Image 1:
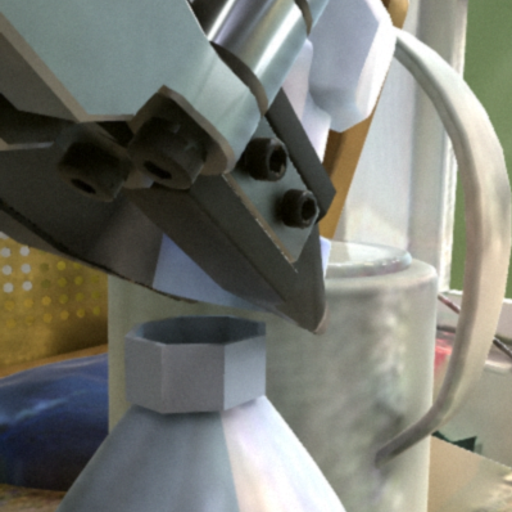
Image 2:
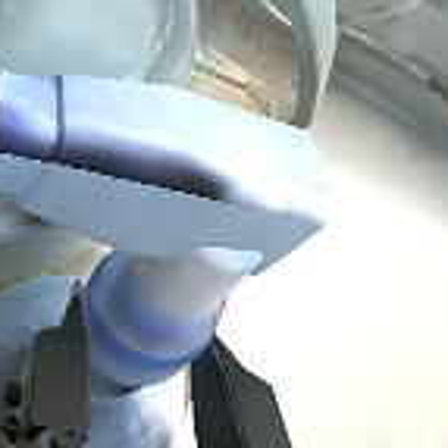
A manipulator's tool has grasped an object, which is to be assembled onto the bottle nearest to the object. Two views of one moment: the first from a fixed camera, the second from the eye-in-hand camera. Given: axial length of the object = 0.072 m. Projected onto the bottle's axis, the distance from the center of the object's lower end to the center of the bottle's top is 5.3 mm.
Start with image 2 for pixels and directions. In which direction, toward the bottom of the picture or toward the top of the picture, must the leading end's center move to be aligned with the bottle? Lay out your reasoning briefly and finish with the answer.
Leading end at [133, 326], bottle at [108, 349]
Gap along the axis ≈ 5.3 mm
Pushed straight on, it lands at [128, 331]
Its miss has a component of 19.9 px toward the top of the picture
Scale that way ≈ 3.74 px/mm
Offset = 19.9 / 3.74 = 5.3 mm
Final answer: Down

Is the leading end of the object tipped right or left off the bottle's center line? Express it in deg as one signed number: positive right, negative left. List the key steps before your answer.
Leading end at [133, 326]
50 mm back along its center line: [220, 223]
If it were straight, that would be at [198, 263]
The difference has a component of 24.8 px right
At about 4.9 px/mm, that's 24.8 / 4.9 = 5.1 mm
Its back end leans asin(5.1 / 50) = 6° that way, so its leading end points left
Final answer: -6

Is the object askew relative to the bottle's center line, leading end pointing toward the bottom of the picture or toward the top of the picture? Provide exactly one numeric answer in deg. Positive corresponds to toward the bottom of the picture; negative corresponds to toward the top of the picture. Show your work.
Leading end at [133, 326]
50 mm back along its center line: [220, 223]
If it were straight, that would be at [198, 263]
The difference has a component of 45.3 px toward the top of the picture
At about 4.8 px/mm, that's 45.3 / 4.8 = 9.4 mm
Its back end leans asin(9.4 / 50) = 11° that way, so its leading end points toward the bottom of the picture
Final answer: 11

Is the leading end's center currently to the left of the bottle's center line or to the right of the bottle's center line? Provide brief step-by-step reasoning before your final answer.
Leading end at [133, 326], bottle at [108, 349]
Gap along the axis ≈ 5.3 mm
Pushed straight on, it lands at [128, 331]
Its miss has a component of 19.4 px right
Scale that way ≈ 3.81 px/mm
Offset = 19.4 / 3.81 = 5.1 mm
Final answer: Right

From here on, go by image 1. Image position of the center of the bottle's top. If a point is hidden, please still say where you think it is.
[200, 329]

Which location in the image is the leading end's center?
[237, 300]

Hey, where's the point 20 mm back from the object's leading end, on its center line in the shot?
[257, 204]

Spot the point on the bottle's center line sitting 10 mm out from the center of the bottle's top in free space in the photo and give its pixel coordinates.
[200, 278]

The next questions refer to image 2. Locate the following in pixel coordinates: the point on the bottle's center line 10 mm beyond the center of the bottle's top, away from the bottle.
[117, 341]

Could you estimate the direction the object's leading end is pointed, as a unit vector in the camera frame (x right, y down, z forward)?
[-0.40, 0.60, 0.69]

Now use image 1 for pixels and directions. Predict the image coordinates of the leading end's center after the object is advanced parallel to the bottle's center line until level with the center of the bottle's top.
[237, 326]
